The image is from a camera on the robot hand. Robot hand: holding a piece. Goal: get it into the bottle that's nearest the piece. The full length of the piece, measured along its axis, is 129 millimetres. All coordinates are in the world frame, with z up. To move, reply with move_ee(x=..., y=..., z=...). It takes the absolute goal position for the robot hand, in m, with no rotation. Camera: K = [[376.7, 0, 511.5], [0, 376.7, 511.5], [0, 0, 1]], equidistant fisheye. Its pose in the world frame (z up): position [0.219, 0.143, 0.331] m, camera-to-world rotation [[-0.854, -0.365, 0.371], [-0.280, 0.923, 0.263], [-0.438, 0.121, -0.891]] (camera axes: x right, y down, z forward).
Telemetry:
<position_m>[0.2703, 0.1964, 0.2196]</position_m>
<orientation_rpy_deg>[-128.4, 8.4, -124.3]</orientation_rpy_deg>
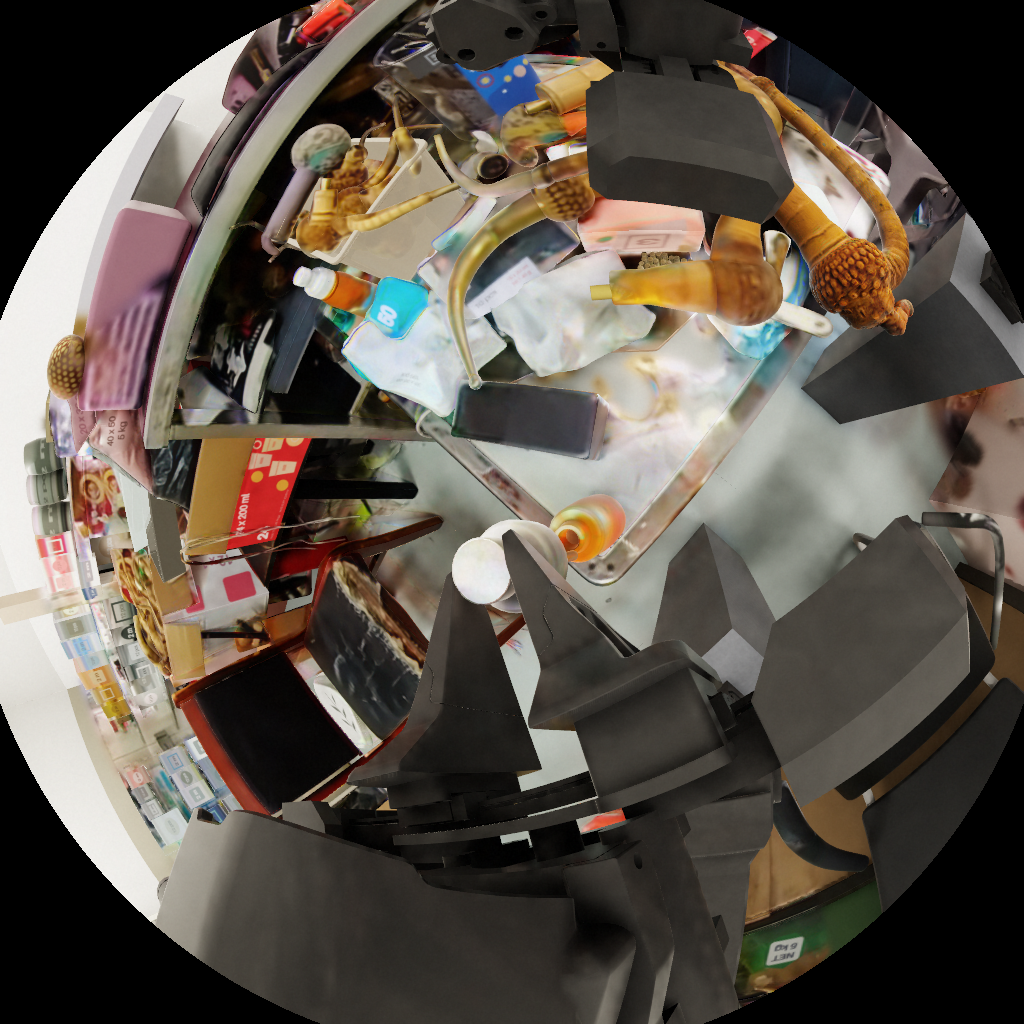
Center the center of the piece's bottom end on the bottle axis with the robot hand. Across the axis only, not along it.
move_ee(x=0.2781, y=0.1895, z=0.2196)
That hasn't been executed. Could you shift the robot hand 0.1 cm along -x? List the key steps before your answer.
Now at [0.2703, 0.1964, 0.2196]
Move by [-0.0010, 0.0000, 0.0000]
x: 0.2703 - 0.0010 = 0.2693
y: 0.1964 + 0.0000 = 0.1964
z: 0.2196 + 0.0000 = 0.2196
=> move_ee(x=0.2693, y=0.1964, z=0.2196)
